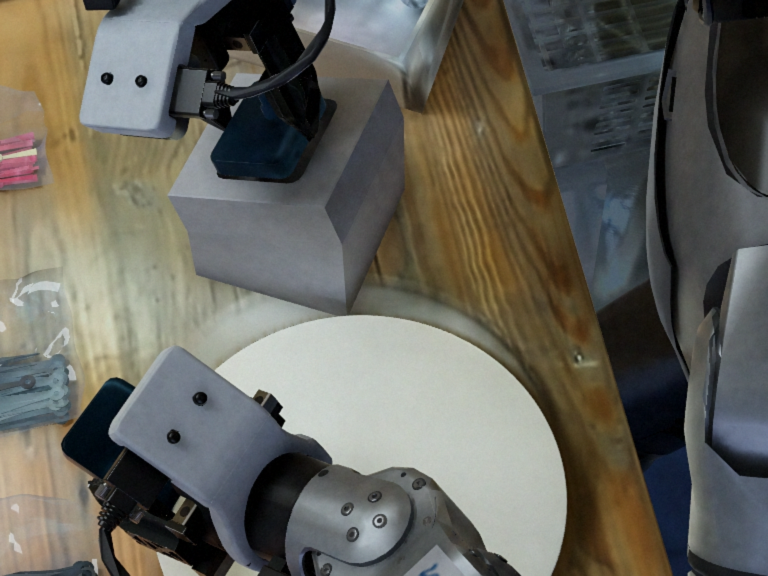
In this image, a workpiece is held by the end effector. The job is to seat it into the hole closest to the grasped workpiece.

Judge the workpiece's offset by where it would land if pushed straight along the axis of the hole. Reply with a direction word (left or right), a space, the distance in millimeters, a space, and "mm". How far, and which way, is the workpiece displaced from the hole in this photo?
left 2.3 mm
